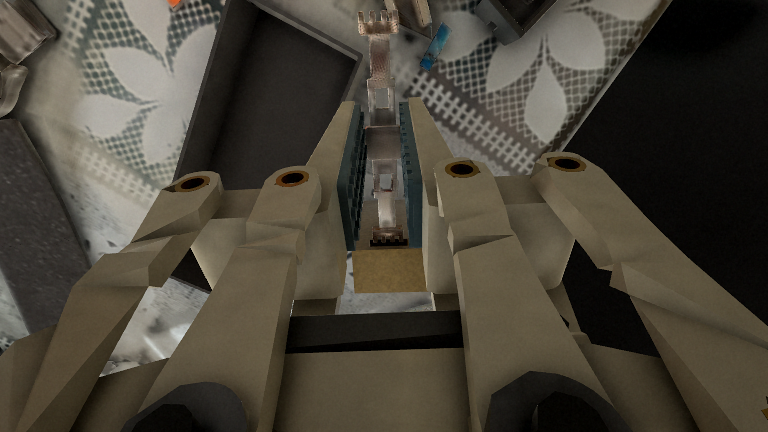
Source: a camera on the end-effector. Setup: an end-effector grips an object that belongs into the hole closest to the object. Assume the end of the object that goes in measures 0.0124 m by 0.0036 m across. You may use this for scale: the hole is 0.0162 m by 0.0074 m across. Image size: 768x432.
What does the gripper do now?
Swing the object's tail end 7.0 degrees away from the camera, pivoting on its leading end. Then guide it straight in.
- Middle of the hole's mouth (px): (388, 242)
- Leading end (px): (388, 240)
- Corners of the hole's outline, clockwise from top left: (369, 239), (407, 238), (408, 245), (368, 246)
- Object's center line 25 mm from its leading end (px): (385, 183)
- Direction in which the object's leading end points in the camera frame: [0.04, 0.90, 0.43]
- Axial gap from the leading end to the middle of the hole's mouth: 1 mm
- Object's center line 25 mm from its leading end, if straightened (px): (386, 181)
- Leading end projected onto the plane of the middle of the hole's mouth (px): (388, 242)
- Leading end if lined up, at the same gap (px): (388, 240)
